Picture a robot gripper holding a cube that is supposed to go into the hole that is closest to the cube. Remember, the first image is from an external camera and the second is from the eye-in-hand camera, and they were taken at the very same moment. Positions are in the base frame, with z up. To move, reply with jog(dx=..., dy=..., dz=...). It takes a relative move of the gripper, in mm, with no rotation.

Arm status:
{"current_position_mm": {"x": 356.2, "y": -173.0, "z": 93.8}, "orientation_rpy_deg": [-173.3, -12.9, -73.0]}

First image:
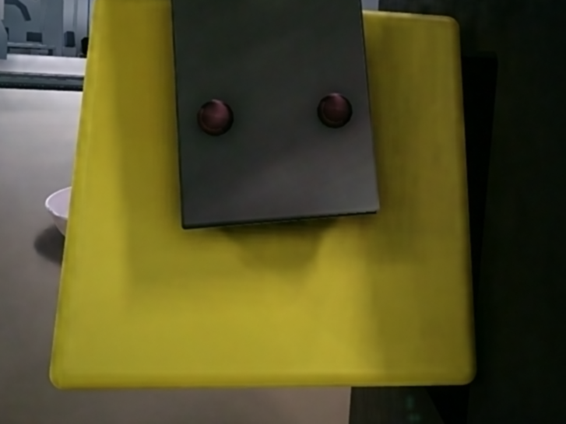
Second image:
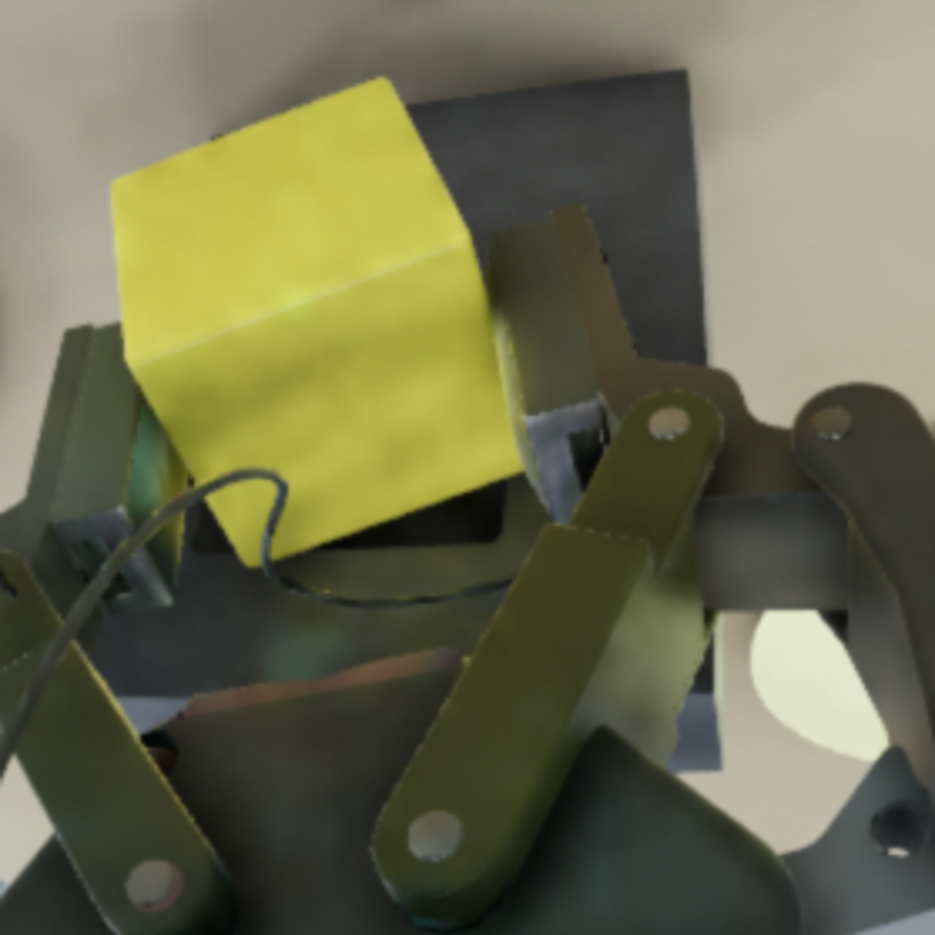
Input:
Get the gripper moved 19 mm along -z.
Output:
jog(dx=0.0, dy=0.0, dz=-19.0)
